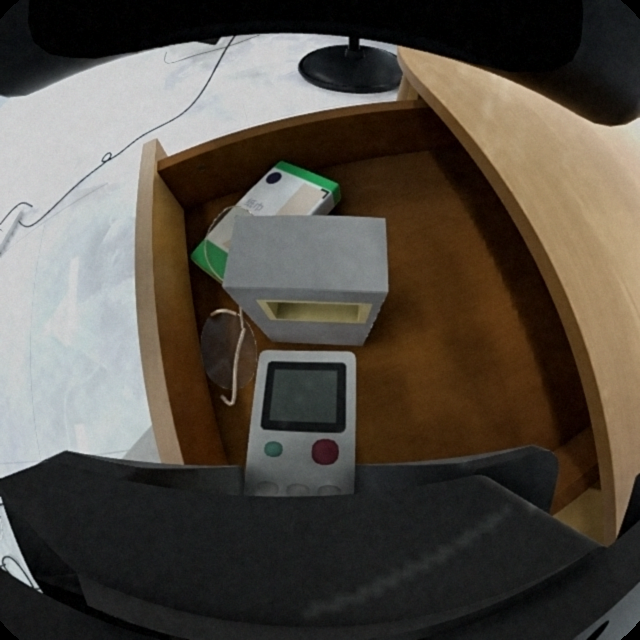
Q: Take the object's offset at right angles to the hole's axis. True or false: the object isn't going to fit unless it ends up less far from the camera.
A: False
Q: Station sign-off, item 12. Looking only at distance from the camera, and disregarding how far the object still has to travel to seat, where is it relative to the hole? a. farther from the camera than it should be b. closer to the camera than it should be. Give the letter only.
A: b
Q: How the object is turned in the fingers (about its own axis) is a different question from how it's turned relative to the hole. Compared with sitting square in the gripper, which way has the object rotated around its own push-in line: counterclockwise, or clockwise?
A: It has rotated counterclockwise, by 7 degrees.
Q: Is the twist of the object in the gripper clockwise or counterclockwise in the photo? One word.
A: counterclockwise
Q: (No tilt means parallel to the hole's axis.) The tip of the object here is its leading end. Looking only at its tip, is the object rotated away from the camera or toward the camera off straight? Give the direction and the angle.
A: Away from the camera, 17°
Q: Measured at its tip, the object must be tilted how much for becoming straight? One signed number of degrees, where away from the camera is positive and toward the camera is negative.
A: -17°
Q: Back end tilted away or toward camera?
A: toward
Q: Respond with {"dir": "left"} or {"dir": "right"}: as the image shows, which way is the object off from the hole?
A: {"dir": "left"}
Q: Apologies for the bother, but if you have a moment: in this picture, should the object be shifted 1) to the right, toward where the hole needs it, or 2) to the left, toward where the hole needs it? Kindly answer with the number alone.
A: 1
